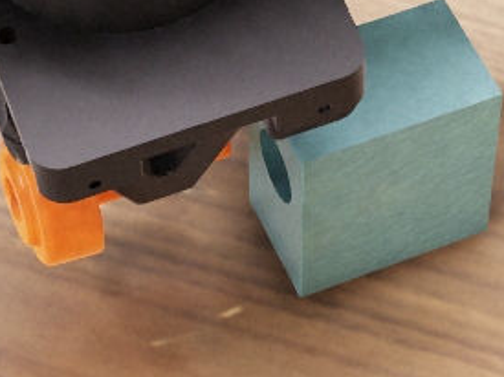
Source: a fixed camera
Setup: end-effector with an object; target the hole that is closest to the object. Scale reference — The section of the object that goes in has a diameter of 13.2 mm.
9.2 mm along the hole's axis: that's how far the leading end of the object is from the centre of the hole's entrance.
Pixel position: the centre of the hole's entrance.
[275, 166]
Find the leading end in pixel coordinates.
[224, 136]
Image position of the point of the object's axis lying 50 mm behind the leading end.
[13, 199]
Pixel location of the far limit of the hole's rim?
[266, 168]
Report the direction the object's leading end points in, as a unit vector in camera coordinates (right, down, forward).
[0.90, -0.28, 0.32]
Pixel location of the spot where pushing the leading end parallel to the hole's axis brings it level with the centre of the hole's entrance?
[261, 123]
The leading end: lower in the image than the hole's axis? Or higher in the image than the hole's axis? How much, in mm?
Higher, 10.3 mm
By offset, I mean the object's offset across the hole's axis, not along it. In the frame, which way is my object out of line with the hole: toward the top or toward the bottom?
top
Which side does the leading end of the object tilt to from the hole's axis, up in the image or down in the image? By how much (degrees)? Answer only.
Down, 2 deg
